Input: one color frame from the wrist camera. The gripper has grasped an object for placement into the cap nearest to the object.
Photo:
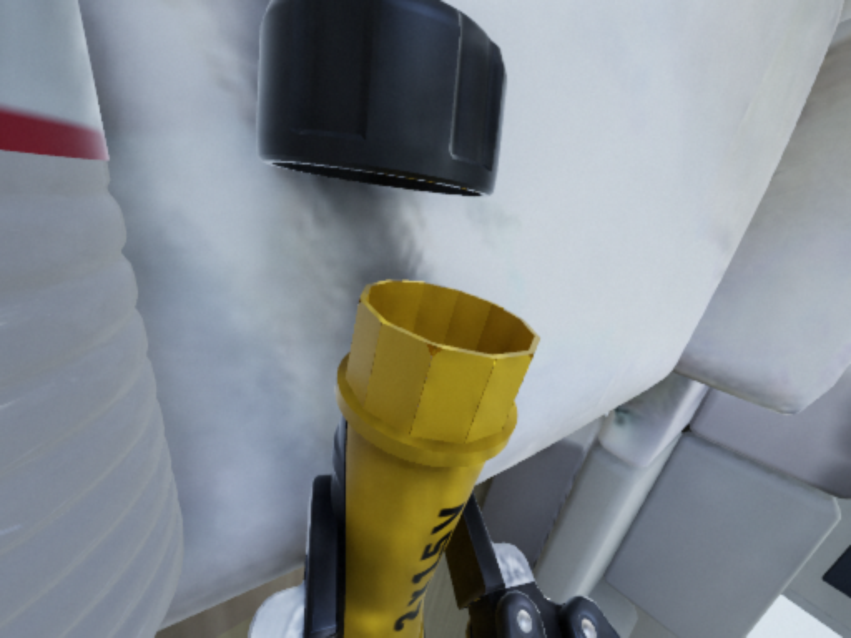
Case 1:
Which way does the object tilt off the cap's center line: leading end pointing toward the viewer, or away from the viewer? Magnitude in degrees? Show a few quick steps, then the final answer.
Leading end at (450, 310)
50 mm back along its center line: (407, 456)
If it were straight, that would be at (424, 461)
The difference has a component of 2.6 px away from the viewer
At about 2.51 px/mm, that's 2.6 / 2.51 = 1.0 mm
Its rear end leans asin(1.0 / 50) = 1° that way, so its leading end points toward the viewer
Answer: 1° toward
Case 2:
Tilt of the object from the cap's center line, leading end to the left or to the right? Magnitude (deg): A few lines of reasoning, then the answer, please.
Leading end at (450, 310)
50 mm back along its center line: (407, 456)
If it were straight, that would be at (424, 461)
The difference has a component of 17.8 px to the left
At about 3.21 px/mm, that's 17.8 / 3.21 = 5.5 mm
Its rear end leans asin(5.5 / 50) = 6° that way, so its leading end points to the right
Answer: 6° right
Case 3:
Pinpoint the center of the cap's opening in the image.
(382, 181)
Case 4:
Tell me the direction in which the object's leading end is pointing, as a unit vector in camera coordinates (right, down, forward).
[0.24, -0.90, -0.36]
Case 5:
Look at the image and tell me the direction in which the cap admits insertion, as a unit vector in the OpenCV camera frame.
[0.13, -0.93, -0.35]
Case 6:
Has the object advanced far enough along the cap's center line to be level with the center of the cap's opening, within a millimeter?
no
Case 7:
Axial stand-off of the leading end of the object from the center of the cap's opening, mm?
27.7 mm
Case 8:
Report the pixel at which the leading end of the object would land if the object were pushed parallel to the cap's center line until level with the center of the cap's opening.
(470, 192)
